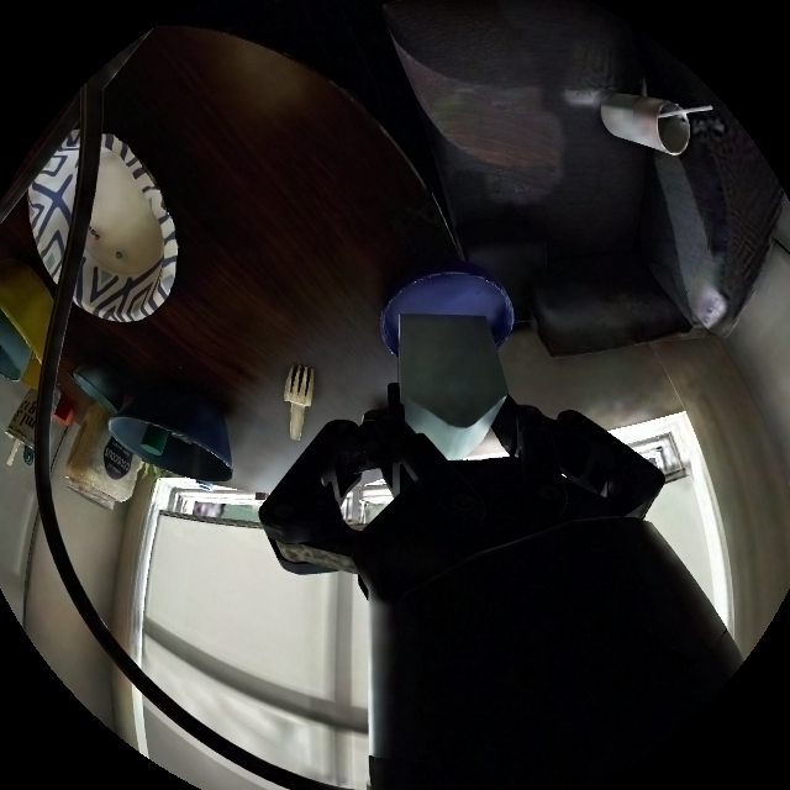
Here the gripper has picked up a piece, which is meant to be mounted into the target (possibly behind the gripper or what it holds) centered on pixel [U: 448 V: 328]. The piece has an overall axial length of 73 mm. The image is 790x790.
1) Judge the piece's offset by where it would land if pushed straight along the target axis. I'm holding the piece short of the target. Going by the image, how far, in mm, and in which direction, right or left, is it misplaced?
7.9 mm, left
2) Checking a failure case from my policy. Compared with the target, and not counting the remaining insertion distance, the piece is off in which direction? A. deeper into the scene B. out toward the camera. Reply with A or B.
B
